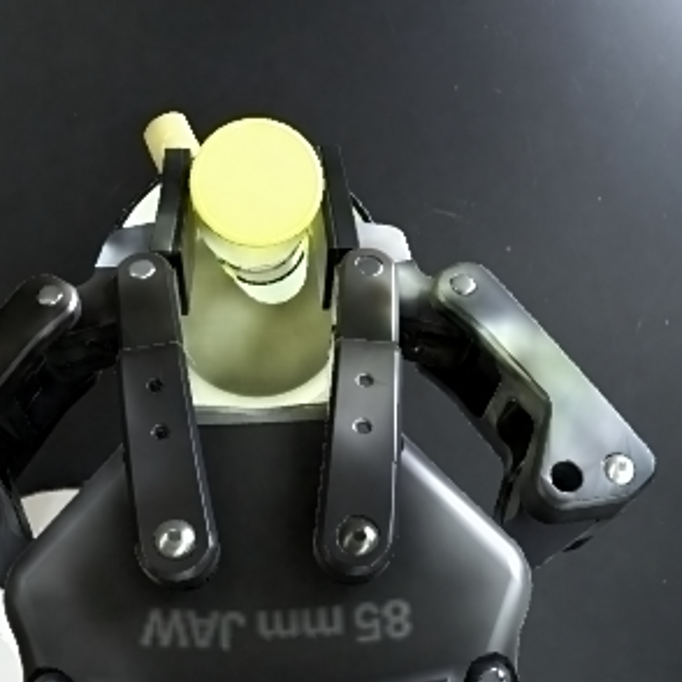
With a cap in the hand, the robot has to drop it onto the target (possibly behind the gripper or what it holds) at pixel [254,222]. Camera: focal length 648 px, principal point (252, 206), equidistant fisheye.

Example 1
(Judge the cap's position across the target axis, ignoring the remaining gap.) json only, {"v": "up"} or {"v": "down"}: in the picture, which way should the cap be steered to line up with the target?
{"v": "down"}
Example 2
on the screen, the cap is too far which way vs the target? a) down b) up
b
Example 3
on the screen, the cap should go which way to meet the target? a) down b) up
a
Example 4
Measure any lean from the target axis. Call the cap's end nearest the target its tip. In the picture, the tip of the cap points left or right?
left
